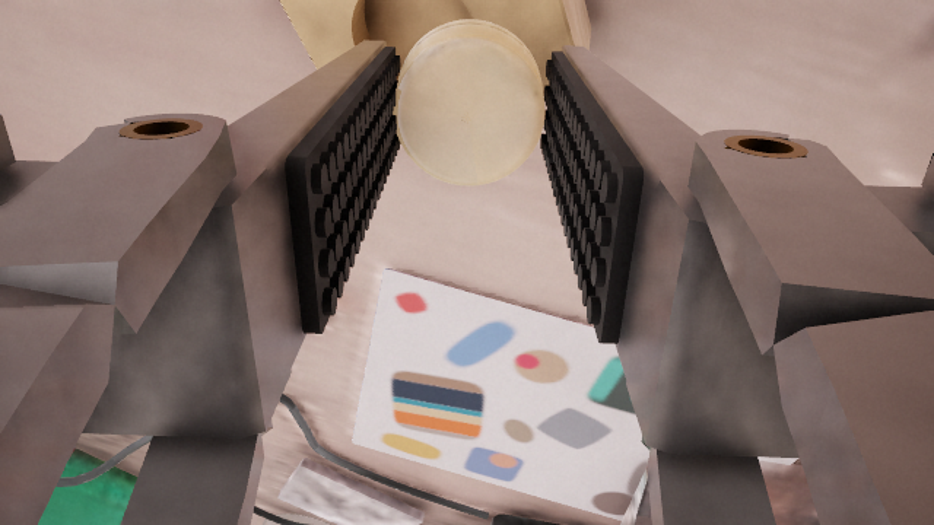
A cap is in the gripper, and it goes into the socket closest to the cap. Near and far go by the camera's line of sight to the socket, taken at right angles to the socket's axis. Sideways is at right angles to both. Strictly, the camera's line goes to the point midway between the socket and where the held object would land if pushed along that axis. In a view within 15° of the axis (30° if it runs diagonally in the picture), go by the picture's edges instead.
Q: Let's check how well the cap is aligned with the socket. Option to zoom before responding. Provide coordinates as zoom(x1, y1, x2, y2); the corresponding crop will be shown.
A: zoom(300, 0, 740, 440)
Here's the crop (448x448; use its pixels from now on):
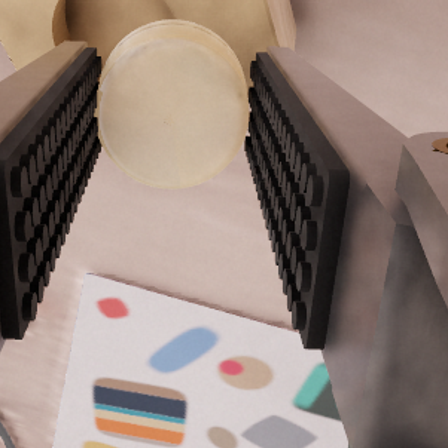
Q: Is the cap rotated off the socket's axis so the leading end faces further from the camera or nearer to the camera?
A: Further
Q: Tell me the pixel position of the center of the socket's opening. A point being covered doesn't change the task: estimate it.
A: (115, 40)
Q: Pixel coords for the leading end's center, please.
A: (172, 95)
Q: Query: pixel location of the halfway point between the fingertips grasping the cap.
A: (174, 103)
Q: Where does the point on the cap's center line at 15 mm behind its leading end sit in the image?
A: (171, 116)
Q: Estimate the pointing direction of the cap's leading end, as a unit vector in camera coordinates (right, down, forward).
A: [0.02, -0.50, 0.87]
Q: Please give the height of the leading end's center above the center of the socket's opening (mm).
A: 22 mm
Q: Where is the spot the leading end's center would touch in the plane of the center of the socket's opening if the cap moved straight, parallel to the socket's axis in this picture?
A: (189, 46)
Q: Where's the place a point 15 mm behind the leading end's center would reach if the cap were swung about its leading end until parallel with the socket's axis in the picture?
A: (158, 134)
